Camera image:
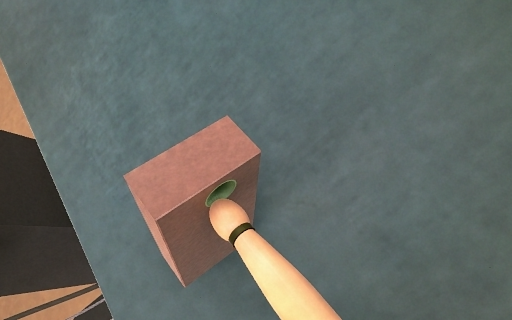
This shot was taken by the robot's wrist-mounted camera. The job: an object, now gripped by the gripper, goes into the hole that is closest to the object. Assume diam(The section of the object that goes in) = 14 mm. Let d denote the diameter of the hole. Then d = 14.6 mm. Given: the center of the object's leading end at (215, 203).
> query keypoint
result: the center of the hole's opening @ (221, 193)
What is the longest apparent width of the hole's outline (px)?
35 px

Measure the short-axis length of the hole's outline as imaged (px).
14 px

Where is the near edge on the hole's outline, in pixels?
(216, 187)

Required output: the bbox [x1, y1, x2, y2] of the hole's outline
[206, 180, 235, 205]

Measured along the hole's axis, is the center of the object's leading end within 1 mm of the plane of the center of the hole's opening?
Yes

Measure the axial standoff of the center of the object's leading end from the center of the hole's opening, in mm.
0.7 mm

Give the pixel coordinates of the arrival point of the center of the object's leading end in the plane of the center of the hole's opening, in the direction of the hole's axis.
(214, 201)

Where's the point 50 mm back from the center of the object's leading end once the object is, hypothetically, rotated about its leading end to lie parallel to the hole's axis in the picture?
(295, 300)

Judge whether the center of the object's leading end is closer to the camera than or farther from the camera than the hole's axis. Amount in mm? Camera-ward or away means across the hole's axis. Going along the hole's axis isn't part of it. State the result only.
Farther, 2.3 mm

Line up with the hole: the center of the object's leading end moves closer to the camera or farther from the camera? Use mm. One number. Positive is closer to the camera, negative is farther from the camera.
+2.3

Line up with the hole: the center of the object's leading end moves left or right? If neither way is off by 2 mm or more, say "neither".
Right

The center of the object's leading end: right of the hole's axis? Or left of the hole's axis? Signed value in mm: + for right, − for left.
-4.3

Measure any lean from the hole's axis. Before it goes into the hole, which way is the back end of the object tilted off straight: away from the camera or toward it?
The back end is tilted 10° toward the camera.

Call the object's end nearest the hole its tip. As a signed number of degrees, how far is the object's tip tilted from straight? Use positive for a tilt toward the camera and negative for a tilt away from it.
-10°
